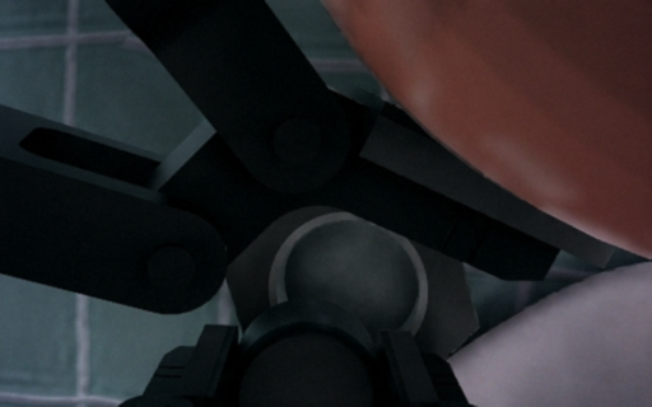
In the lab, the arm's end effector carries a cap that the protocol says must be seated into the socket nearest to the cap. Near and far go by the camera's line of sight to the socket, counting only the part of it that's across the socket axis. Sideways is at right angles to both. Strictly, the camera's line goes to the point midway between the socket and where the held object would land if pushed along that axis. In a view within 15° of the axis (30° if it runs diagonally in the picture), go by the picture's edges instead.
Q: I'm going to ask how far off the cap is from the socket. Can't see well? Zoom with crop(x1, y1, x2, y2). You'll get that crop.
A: crop(160, 27, 540, 407)
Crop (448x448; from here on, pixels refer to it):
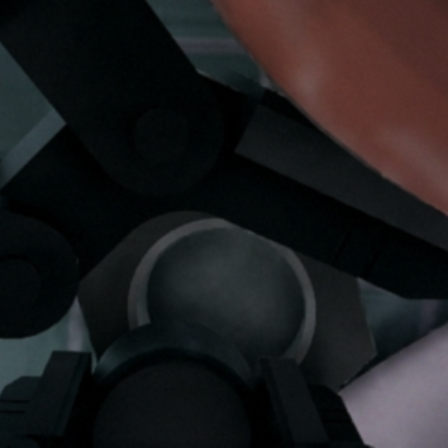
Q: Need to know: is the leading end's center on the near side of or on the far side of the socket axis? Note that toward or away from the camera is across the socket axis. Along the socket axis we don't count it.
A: far side
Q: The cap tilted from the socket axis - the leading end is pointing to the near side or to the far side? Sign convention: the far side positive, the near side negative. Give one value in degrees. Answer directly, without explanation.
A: -1
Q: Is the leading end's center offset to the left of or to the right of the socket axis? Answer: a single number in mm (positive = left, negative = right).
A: +2.0
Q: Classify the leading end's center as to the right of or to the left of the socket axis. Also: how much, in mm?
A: left, 2.0 mm
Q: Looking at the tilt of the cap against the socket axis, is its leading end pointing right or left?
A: left
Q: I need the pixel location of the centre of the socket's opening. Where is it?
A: (220, 311)
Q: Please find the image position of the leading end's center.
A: (172, 398)
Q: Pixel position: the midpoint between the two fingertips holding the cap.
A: (172, 419)
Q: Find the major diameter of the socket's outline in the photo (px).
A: 170 px
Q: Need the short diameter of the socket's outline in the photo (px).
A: 163 px
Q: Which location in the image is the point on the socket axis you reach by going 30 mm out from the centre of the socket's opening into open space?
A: (202, 357)
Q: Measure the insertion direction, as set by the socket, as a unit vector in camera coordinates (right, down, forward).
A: [0.12, -0.11, 0.99]
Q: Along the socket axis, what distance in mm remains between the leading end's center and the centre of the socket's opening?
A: Hard to tell when looking along the axis: about 0 to 11 mm. A side view would help.
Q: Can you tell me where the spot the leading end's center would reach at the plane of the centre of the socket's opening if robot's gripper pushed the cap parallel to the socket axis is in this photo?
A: (175, 391)
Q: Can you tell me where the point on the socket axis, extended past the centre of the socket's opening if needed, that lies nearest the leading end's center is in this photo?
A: (218, 316)
